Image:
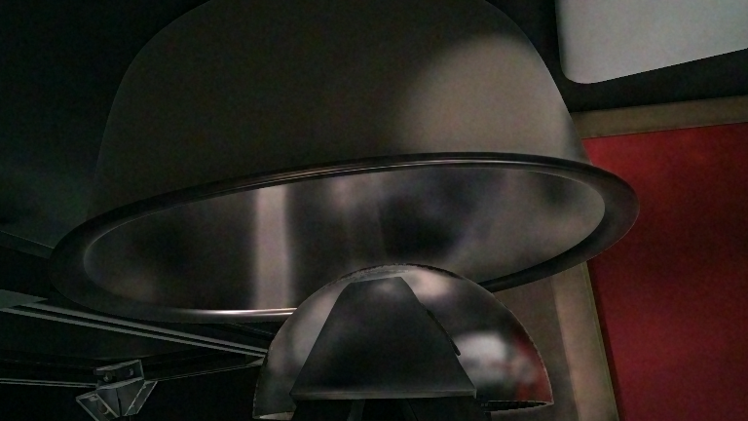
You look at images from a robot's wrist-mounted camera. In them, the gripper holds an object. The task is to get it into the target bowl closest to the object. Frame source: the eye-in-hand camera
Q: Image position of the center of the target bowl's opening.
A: (352, 265)
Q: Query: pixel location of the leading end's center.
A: (394, 271)
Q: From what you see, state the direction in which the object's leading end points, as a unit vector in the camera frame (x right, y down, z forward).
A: [-0.04, -0.95, 0.32]
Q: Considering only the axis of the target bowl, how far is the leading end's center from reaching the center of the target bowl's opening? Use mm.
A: 4 mm
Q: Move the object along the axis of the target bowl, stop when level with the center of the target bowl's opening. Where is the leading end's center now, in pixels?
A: (392, 255)
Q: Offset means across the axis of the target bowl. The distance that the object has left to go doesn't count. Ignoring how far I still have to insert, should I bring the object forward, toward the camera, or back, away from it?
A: I should bring it back.
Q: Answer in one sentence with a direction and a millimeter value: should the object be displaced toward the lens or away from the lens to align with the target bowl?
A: It should be displaced 5 mm away from the lens.
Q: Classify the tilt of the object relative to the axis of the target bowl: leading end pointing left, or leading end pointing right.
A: Right
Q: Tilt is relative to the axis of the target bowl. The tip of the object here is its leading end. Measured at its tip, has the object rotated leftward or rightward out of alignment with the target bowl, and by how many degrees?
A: Rightward, 4°
